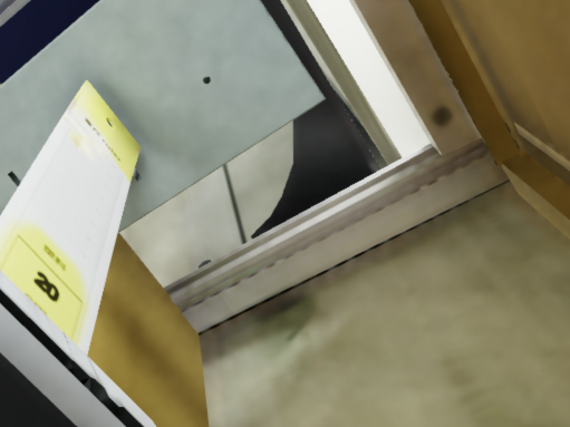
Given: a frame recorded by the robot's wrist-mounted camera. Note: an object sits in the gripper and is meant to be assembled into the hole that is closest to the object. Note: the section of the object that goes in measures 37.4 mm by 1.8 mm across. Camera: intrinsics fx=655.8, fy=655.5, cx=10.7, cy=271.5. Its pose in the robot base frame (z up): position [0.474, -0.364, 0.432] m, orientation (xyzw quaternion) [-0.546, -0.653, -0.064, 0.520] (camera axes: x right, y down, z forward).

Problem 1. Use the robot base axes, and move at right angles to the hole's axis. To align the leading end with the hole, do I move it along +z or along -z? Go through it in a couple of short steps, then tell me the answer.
Move right ≈ 5.7 mm, along [0.46, 0.70, 0.54]
Move to the far side ≈ 14.4 mm, along [0.30, 0.45, -0.84]
z: 5.7 × 0.54 + 14.4 × -0.84 = -9.0 mm
So: -z
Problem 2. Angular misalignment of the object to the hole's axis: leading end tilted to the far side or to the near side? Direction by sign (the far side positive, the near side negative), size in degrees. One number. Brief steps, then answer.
If it were straight, the object would be seen about 14° from end-on
It's seen about 18° from end-on
Its back end leans 18 - 14 = 4° to the far side, so its leading end points to the near side
So: -4
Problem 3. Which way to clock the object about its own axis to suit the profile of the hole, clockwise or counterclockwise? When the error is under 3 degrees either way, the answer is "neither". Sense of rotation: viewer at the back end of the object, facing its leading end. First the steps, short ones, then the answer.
Across its leading end, its midline runs from [86, 80] to [140, 148]
Matched to the hole, that would run from [86, 80] to [139, 148]
So it's rolled about 1° counterclockwise
So: neither
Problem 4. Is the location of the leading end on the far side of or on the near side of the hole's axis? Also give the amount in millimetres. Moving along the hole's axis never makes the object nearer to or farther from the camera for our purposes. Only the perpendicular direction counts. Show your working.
Leading end at [113, 114], hole at [114, 146]
Gap along the axis ≈ 6.0 mm
Pushed straight in, it lands at [115, 111]
Its miss has a component of 32.5 px to the near side
Scale that way ≈ 2.26 px/mm
Offset = 32.5 / 2.26 = 14.4 mm
So: Near side, 14.4 mm
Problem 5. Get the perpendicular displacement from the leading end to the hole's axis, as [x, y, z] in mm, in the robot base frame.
[6.9, 10.5, -9.1]
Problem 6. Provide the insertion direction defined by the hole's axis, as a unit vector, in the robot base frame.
[-0.84, 0.55, 0.00]
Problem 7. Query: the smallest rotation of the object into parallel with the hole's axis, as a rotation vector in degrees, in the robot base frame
[-2, -3, -3]
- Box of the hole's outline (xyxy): [86, 110, 141, 181]
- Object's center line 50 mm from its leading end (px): [97, 155]
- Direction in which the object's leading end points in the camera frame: [0.25, -0.50, 0.83]
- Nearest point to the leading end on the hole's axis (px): [113, 150]
